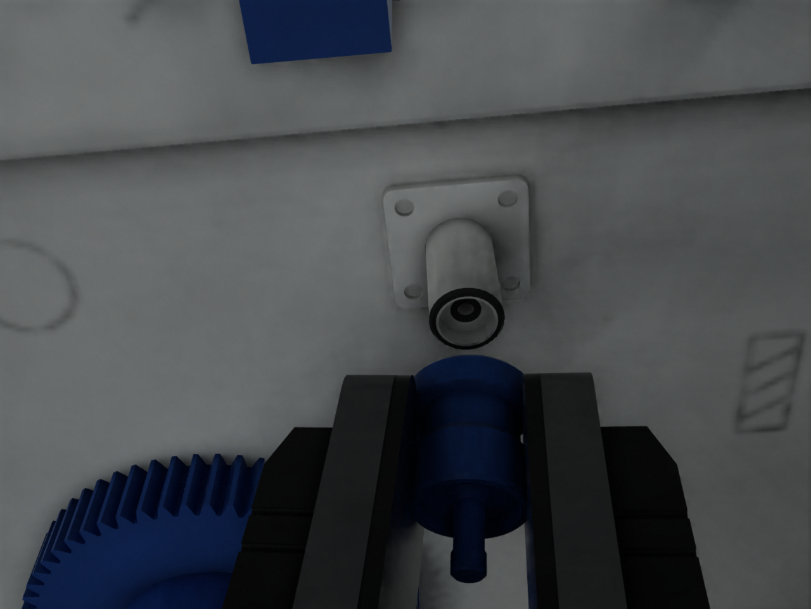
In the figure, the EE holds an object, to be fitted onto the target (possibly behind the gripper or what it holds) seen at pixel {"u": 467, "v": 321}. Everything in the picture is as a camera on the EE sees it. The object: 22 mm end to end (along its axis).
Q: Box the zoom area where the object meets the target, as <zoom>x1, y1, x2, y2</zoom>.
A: <zoom>240, 179, 670, 609</zoom>
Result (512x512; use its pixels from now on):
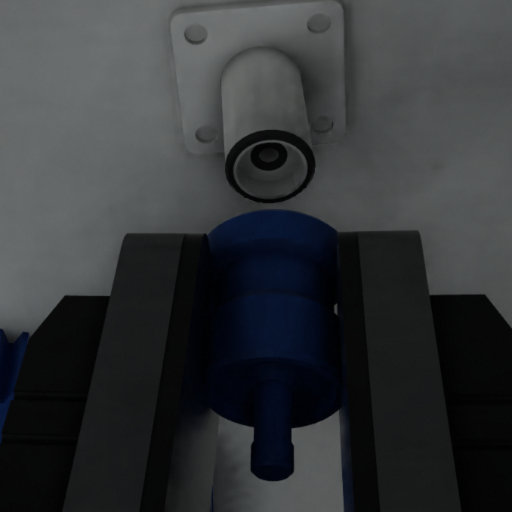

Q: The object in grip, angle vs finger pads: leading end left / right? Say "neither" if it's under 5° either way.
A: neither

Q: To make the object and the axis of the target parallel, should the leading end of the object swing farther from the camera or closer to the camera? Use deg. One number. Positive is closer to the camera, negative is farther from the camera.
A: -12

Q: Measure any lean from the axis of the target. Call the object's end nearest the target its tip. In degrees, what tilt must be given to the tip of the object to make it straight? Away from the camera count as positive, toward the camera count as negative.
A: +12°

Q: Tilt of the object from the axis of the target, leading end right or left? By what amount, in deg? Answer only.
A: right, 5°

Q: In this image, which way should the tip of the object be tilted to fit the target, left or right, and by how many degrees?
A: Left, 5 degrees

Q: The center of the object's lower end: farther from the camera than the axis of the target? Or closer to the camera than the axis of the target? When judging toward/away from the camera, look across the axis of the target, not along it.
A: farther

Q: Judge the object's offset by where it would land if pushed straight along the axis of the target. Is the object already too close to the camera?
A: No
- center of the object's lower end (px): (274, 253)
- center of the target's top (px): (270, 170)
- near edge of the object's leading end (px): (268, 206)
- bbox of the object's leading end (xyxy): [200, 206, 349, 295]
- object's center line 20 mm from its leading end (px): (272, 454)
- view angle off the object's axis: 53°
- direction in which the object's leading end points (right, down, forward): [0.06, -0.74, 0.67]
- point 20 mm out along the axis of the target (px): (286, 323)
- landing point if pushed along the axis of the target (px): (271, 217)
